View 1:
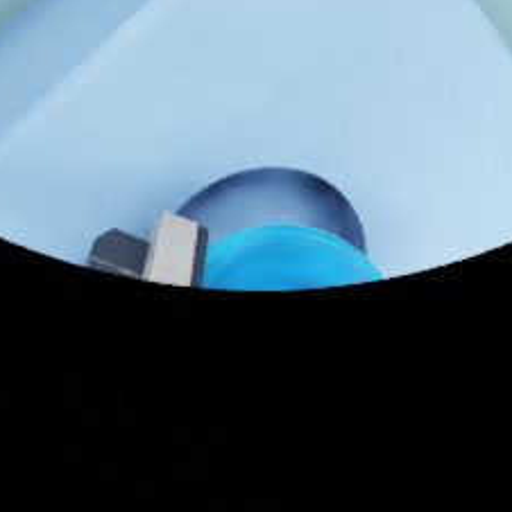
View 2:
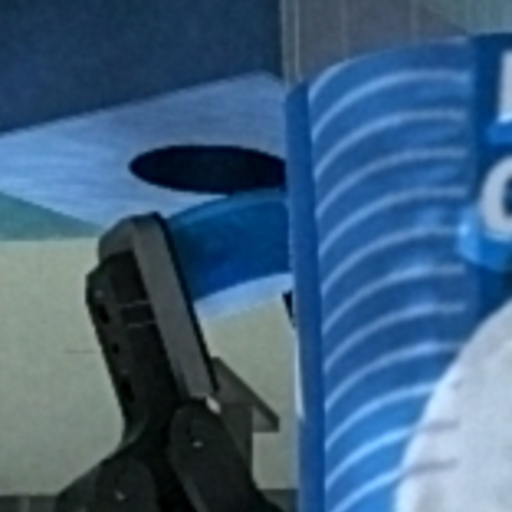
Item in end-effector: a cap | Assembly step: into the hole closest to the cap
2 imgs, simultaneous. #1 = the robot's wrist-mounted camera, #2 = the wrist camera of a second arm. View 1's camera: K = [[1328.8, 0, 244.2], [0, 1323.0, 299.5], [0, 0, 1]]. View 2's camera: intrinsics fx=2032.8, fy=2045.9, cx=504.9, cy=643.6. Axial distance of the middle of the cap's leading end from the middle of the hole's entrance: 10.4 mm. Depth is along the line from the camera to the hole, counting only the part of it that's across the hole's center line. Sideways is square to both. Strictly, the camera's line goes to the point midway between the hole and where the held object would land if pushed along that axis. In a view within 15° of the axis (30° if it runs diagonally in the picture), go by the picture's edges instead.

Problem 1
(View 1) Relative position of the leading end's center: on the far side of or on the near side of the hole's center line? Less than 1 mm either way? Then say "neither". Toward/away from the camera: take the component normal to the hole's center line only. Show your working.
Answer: View 1: leading end at (281, 327), hole at (258, 274)
View 2: leading end at (211, 216), hole at (212, 170)
Let g be the gap along the axis, d the offset away from view 1's camera, and s the offset to the right in view 1
s ≈ -1.4 mm
In view 1 it looks 8.0 mm out along the axis: 0.56 g + 0.83 d + 0.01 s = 8.0
In view 2 it looks 9.1 mm out along the axis: 0.96 g - 0.26 d + 0.15 s = 9.1
Solving: g = 10.4 mm, d = 2.6 mm
Final answer: Far side

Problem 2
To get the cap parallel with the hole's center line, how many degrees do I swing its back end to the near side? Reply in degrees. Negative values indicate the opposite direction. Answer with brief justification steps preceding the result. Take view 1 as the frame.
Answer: Leading end at (281, 327)
10 mm back along its center line: (281, 364)
If it were straight, that would be at (305, 365)
The difference has a component of 10.7 px to the near side
At about 5.86 px/mm, that's 10.7 / 5.86 = 1.8 mm
Its back end leans asin(1.8 / 10) = 10° that way, so its leading end points to the far side
Final answer: -10

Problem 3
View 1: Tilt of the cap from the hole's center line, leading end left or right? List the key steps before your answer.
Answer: Leading end at (281, 327)
10 mm back along its center line: (281, 364)
If it were straight, that would be at (305, 365)
The difference has a component of 20.0 px left
At about 7.49 px/mm, that's 20.0 / 7.49 = 2.7 mm
Its back end leans asin(2.7 / 10) = 16° that way, so its leading end points right
Final answer: Right

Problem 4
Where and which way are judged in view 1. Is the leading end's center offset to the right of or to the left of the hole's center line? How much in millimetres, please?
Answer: Left, 1.4 mm
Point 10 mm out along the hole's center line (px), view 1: (280, 308)
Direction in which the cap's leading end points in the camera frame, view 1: [0.02, -0.48, 0.88]
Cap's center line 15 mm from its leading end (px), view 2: (235, 286)
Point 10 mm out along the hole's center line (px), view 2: (212, 218)
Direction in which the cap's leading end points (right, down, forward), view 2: [-0.33, -0.95, 0.00]
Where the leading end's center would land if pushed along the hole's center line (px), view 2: (211, 165)
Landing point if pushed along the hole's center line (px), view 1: (258, 291)

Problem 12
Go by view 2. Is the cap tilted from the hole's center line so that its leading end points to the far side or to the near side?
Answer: Near side

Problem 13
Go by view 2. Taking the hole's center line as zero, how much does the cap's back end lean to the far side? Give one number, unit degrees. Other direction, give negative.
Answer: 2
